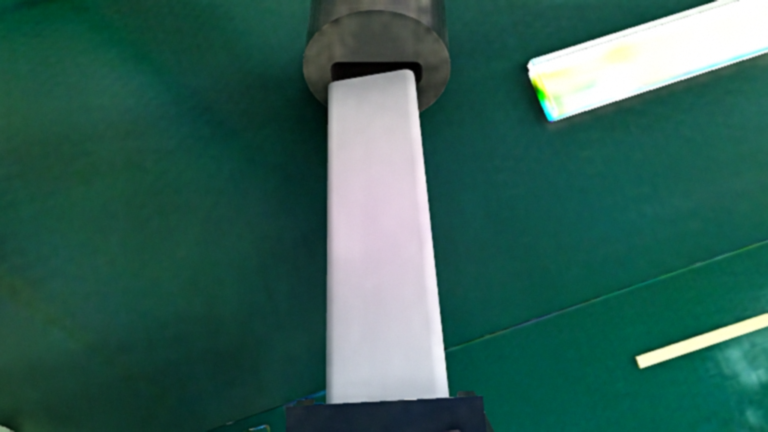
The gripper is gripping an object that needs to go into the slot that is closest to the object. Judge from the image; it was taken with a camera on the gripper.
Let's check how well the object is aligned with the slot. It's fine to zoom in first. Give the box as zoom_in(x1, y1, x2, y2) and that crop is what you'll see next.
zoom_in(160, 2, 590, 432)
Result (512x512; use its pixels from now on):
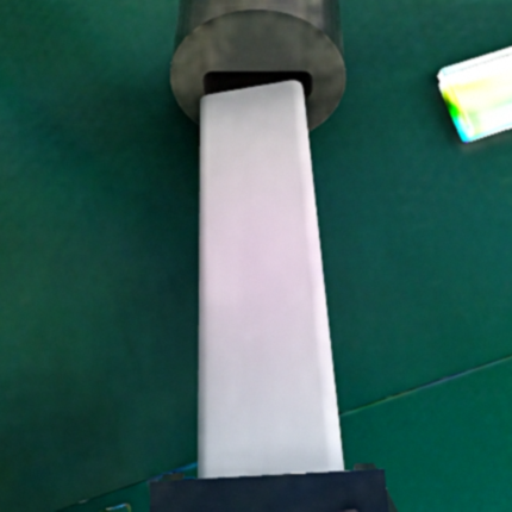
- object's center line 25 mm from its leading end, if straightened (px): [250, 146]
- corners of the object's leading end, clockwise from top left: [197, 96], [301, 78], [305, 100], [205, 117]
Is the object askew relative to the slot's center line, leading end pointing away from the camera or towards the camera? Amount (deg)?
1° towards
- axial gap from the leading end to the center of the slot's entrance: 7.5 mm
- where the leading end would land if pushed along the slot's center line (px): [252, 84]
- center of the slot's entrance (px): [258, 85]
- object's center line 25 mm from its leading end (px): [254, 147]
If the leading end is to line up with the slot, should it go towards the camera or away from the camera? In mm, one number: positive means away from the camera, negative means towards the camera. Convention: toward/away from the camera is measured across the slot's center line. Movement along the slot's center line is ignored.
0.3
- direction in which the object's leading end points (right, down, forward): [-0.05, -0.87, 0.49]
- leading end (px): [251, 98]
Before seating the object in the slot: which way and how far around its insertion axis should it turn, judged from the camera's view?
clockwise 10°
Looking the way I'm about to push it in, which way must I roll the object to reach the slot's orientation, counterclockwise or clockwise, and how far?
Clockwise, 10°.
